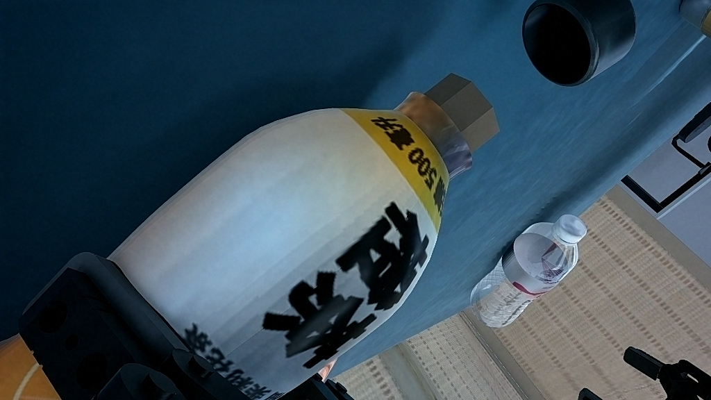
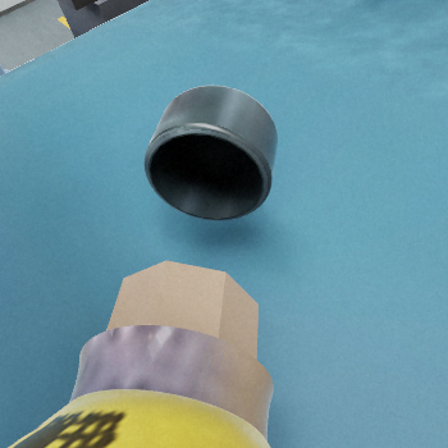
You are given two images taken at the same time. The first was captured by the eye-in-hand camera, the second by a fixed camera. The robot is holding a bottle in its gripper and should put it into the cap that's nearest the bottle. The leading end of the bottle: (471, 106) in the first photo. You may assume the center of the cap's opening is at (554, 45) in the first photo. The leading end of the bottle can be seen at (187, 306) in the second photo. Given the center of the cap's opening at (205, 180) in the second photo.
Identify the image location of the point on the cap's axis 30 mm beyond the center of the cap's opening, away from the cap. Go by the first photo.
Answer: (478, 93)

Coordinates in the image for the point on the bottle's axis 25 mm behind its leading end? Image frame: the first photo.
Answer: (408, 155)

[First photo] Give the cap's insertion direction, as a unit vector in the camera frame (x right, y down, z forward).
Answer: [0.83, -0.53, 0.15]

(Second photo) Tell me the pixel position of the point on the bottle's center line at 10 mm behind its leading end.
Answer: (178, 361)

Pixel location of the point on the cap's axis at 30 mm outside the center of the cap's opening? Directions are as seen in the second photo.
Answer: (171, 293)

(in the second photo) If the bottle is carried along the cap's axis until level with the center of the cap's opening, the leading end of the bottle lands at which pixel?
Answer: (221, 178)

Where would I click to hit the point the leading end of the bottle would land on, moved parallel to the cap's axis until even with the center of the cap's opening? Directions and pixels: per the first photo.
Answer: (552, 55)

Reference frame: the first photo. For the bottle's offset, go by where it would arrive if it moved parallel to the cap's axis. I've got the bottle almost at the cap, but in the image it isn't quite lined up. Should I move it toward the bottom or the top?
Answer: top

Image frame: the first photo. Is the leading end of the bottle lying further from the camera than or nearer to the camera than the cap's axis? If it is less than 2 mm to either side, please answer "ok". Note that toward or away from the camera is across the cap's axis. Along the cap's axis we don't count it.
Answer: further

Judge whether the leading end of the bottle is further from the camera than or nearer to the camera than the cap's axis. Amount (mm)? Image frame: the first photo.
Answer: 3.2 mm further

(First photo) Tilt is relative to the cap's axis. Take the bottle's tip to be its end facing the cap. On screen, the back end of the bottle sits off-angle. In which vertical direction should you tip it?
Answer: Up

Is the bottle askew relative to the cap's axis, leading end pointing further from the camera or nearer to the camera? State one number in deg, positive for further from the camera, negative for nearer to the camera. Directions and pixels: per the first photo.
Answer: -4

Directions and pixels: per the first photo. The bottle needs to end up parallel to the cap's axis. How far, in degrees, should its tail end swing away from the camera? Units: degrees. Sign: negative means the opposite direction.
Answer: -4

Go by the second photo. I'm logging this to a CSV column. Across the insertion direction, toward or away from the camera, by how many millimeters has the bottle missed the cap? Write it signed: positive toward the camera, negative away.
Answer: 2.0

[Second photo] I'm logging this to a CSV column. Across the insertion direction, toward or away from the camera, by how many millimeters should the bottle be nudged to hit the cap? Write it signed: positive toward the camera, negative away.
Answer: -2.0

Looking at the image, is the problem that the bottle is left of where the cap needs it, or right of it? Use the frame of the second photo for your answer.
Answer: It's right of it.

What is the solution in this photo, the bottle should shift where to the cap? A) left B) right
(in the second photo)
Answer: A
